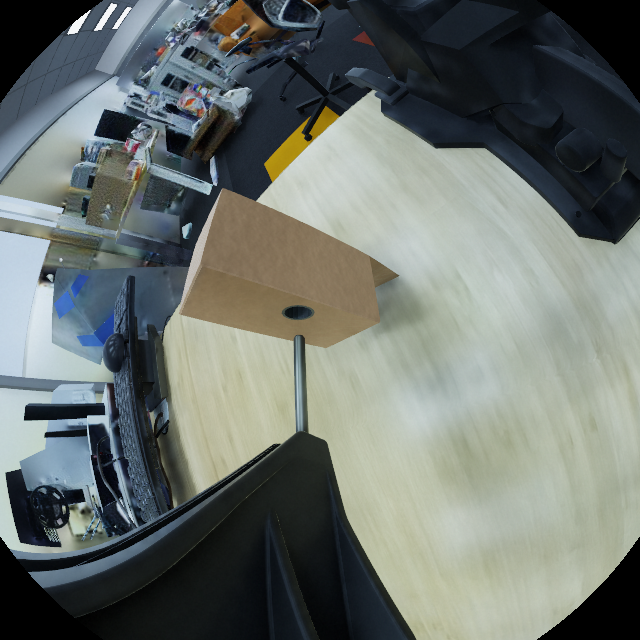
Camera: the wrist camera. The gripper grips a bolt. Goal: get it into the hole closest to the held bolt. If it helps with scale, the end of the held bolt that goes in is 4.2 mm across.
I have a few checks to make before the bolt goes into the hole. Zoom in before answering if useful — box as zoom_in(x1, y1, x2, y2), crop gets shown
zoom_in(240, 290, 390, 440)
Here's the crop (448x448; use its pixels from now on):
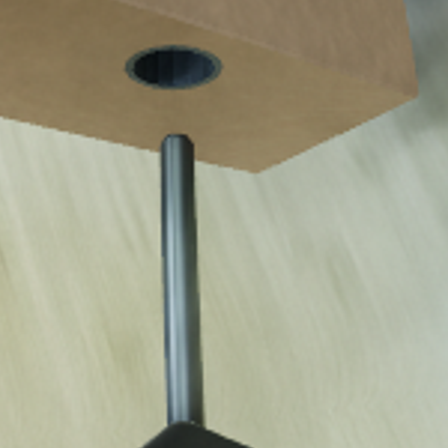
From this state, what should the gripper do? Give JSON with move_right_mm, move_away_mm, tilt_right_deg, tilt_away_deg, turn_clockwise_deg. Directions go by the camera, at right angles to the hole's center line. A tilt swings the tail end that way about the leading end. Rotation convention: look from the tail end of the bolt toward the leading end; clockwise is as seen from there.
{"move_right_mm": -0.3, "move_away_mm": -3.2, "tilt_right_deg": -1, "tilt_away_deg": 1, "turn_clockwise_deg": 0}
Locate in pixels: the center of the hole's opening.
(173, 68)
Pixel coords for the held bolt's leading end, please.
(176, 138)
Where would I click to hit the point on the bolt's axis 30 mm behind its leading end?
(184, 383)
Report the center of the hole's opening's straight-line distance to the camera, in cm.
9.9 cm
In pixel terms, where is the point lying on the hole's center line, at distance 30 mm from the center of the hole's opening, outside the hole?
(177, 310)
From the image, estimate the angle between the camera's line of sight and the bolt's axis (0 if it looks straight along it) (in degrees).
67 degrees
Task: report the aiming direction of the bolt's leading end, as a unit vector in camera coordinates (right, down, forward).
[-0.05, -0.90, 0.44]
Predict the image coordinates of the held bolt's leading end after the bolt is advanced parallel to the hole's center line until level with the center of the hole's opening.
(176, 80)
